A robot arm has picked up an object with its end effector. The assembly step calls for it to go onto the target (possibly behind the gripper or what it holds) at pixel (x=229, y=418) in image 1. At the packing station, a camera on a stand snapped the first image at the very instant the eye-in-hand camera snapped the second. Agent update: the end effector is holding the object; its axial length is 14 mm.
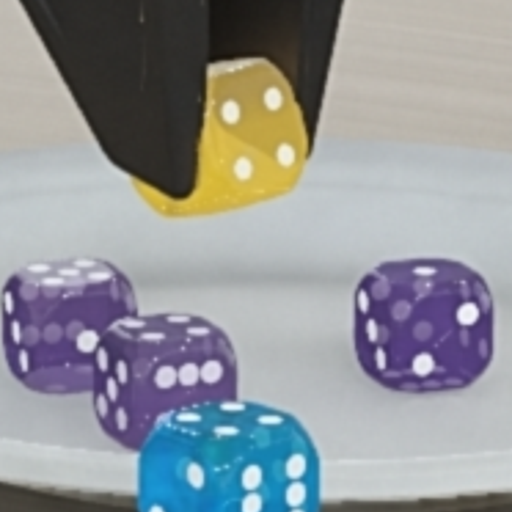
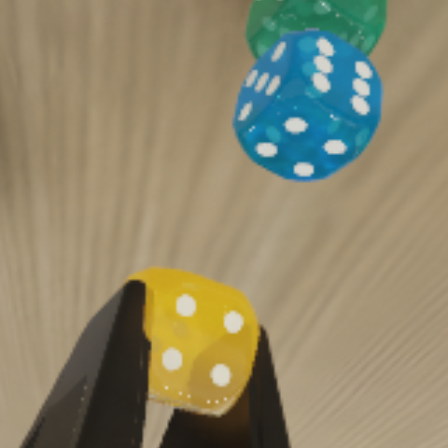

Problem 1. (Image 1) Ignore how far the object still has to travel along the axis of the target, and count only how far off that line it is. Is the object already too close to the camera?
No
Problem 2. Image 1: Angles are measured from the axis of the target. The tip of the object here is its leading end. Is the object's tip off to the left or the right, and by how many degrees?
The right, 13°
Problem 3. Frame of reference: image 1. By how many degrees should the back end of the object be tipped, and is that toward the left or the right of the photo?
13°, toward the right.
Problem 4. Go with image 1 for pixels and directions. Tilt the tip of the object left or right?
Left
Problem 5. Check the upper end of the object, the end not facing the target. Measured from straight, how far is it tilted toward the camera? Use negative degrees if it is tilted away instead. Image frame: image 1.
-8°
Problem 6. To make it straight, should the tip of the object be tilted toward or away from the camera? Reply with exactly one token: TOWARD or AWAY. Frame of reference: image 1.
AWAY
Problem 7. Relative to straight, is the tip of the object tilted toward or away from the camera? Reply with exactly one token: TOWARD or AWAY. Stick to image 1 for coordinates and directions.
TOWARD
